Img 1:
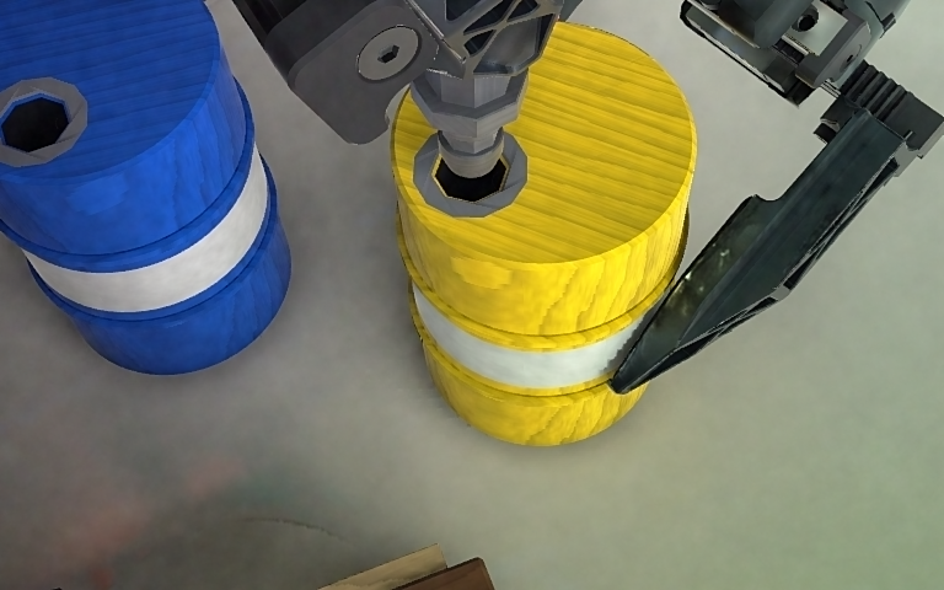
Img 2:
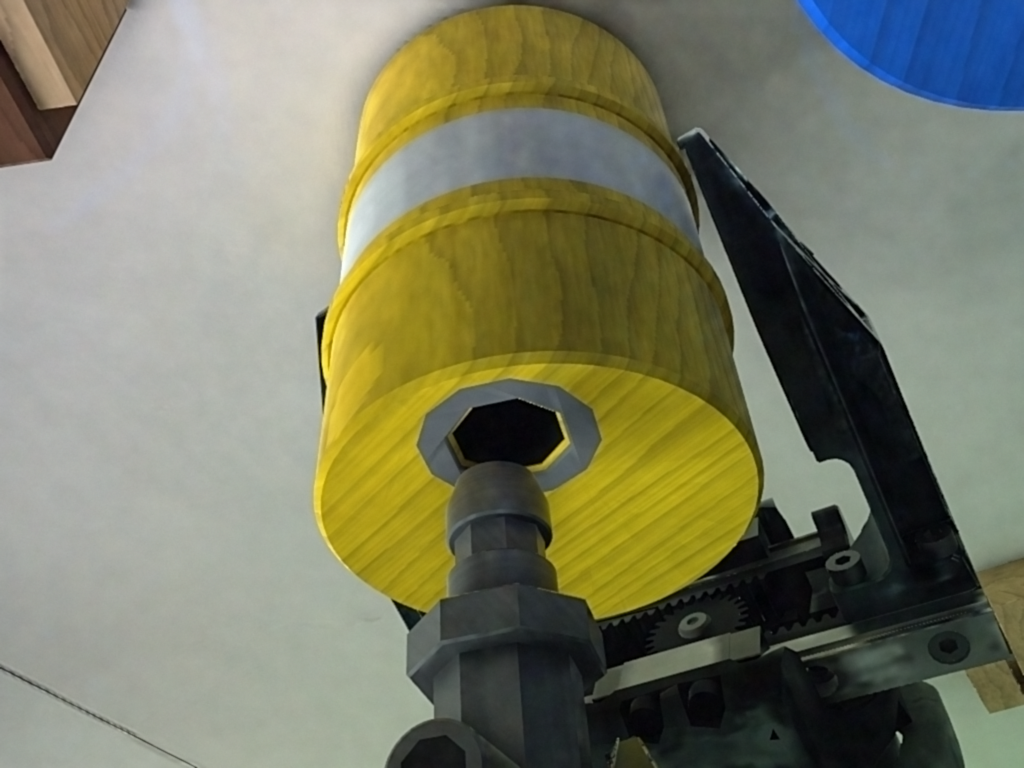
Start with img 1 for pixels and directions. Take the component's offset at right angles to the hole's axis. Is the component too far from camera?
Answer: No
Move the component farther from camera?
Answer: Yes
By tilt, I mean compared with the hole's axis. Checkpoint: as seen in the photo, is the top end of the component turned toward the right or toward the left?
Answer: right
